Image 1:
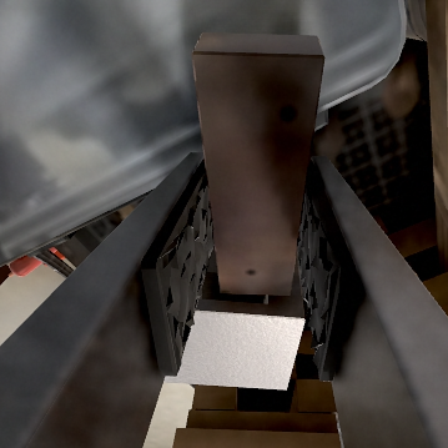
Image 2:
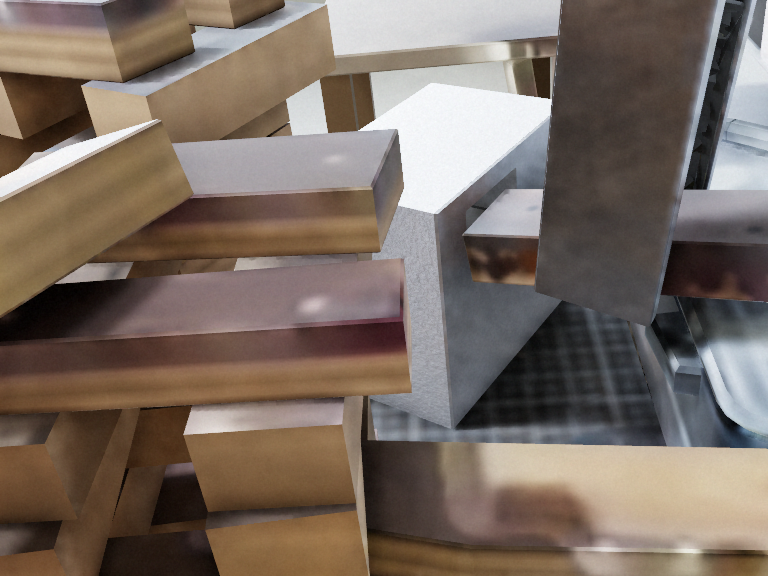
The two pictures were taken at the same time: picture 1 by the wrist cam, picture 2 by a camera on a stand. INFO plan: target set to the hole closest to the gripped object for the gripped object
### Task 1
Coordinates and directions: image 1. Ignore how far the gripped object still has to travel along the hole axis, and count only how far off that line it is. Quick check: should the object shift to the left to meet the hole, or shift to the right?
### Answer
It should shift to the left.
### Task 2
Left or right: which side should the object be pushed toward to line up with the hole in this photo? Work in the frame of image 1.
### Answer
left
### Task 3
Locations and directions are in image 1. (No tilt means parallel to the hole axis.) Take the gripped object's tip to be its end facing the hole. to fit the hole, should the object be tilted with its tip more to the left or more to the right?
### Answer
left
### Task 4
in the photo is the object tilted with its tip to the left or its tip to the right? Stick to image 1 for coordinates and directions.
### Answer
right
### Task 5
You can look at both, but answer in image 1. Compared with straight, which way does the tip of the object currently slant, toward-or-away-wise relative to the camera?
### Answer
Away from the camera
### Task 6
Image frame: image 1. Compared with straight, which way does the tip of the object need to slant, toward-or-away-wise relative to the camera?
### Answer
Toward the camera
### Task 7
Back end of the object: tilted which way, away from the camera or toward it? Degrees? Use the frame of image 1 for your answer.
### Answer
Toward the camera, 9°
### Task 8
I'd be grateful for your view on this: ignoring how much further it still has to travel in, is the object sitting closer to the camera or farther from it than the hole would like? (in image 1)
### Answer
farther
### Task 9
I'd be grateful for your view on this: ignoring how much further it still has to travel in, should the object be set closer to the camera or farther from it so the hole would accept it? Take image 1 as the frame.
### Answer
closer
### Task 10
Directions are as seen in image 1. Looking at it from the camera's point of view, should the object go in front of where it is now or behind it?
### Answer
front
